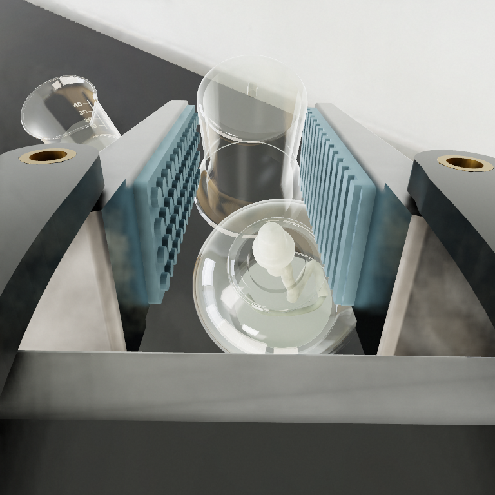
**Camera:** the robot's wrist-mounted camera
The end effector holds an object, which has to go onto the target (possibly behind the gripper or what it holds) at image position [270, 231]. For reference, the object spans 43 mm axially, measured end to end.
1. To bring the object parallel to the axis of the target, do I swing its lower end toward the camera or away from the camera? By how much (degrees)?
toward, 2 degrees

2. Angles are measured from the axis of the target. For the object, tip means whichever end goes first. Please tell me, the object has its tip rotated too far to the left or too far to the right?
Too far to the left.

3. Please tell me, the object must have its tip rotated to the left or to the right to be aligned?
To the right.
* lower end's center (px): (249, 188)
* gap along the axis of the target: 33.1 mm
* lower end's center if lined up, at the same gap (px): (263, 187)
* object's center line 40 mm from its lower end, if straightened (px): (227, 94)
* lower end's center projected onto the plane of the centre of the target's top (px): (259, 232)
